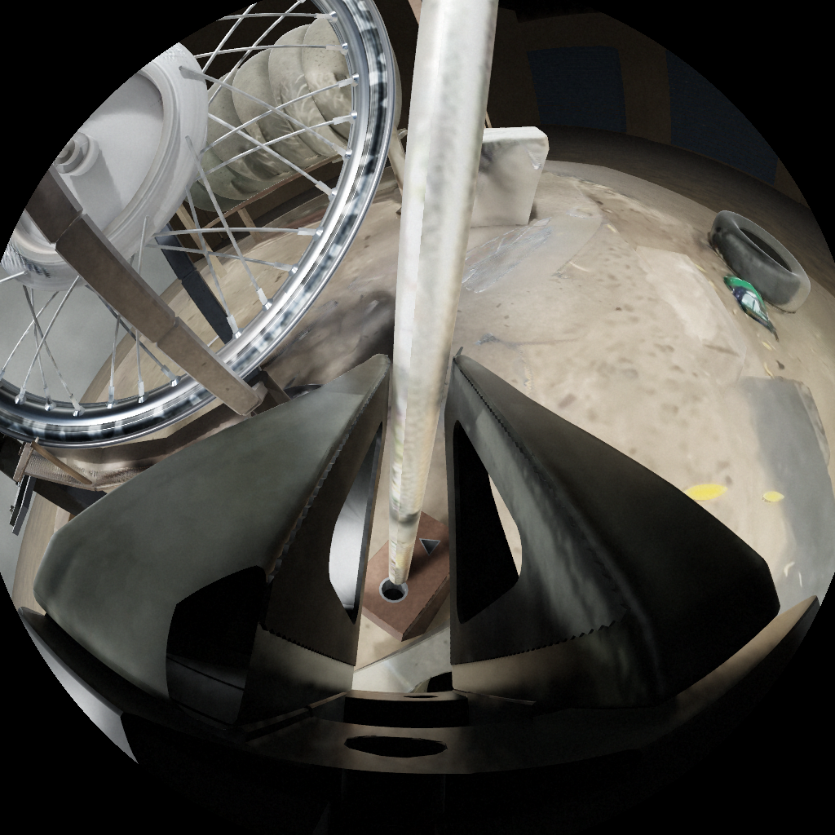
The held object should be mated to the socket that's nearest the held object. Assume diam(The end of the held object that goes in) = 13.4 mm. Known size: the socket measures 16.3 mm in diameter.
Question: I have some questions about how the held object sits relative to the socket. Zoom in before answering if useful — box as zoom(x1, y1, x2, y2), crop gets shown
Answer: zoom(330, 520, 430, 620)
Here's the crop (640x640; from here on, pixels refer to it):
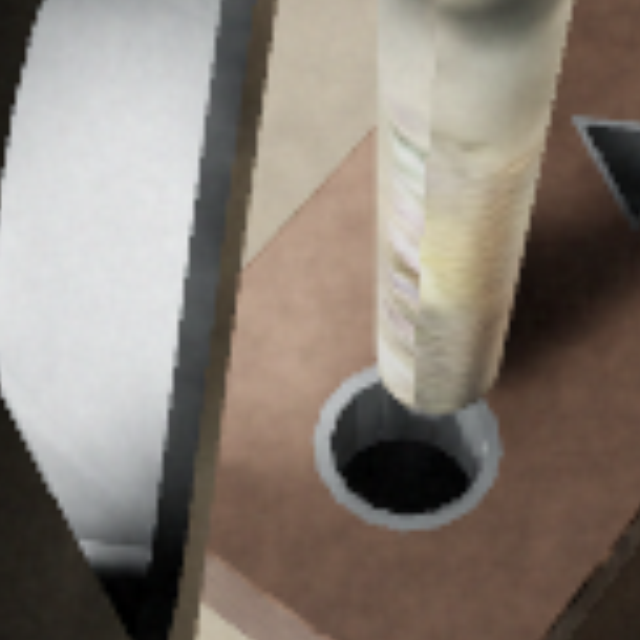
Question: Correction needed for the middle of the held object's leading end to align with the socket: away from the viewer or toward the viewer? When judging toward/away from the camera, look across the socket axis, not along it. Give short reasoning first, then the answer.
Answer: Leading end at x=438, y=356, socket at x=407, y=445
Gap along the axis ≈ 0.6 mm
Pushed straight in, it lands at x=438, y=358
Its miss has a component of 88.5 px away from the viewer
Scale that way ≈ 8.33 px/mm
Offset = 88.5 / 8.33 = 10.6 mm
Final answer: Toward
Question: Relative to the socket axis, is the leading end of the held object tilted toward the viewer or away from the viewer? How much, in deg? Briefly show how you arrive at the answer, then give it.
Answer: If it were straight, the held object would be seen about 21° from end-on
It's seen about 16° from end-on
Its tail end leans 21 - 16 = 5° toward the viewer, so its leading end points away from the viewer
Final answer: Away, 5°
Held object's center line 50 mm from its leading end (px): x=457, y=202
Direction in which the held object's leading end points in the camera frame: [-0.09, 0.71, 0.70]
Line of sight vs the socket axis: 18°
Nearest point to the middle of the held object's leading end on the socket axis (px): x=407, y=443
